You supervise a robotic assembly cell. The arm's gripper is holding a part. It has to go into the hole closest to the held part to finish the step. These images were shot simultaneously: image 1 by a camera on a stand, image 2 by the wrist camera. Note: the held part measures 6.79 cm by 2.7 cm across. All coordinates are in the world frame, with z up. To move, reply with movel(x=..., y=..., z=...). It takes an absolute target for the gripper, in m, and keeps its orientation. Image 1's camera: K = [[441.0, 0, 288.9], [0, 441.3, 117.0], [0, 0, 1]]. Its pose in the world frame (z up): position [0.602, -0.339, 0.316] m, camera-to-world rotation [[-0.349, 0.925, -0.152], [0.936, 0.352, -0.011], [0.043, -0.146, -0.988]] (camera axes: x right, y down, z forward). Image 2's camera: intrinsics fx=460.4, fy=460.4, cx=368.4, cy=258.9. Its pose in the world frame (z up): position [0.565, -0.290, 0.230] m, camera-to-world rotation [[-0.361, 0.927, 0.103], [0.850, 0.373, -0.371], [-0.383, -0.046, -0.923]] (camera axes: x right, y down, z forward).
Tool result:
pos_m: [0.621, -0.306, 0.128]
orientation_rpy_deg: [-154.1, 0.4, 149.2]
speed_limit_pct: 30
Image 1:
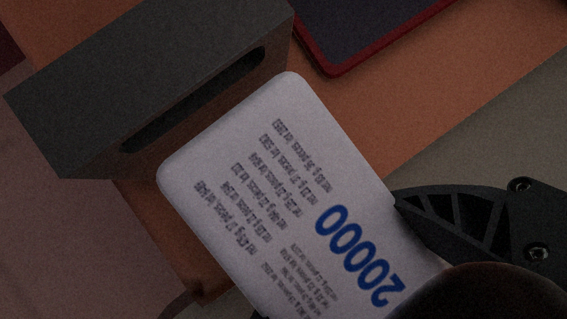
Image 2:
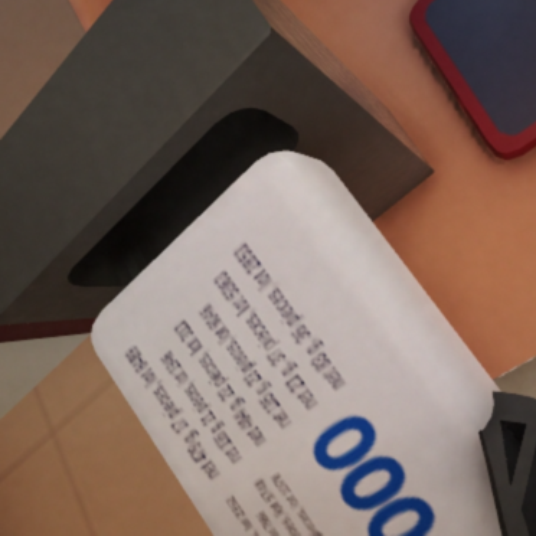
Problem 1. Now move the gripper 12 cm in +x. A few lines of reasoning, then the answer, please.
Now at [0.621, -0.306, 0.128]
Move by [0.120, 0.000, 0.000]
x: 0.621 + 0.120 = 0.741
y: -0.306 + 0.000 = -0.306
z: 0.128 + 0.000 = 0.128
So: movel(x=0.741, y=-0.306, z=0.128)
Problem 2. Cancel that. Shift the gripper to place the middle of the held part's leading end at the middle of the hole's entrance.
movel(x=0.618, y=-0.319, z=0.121)
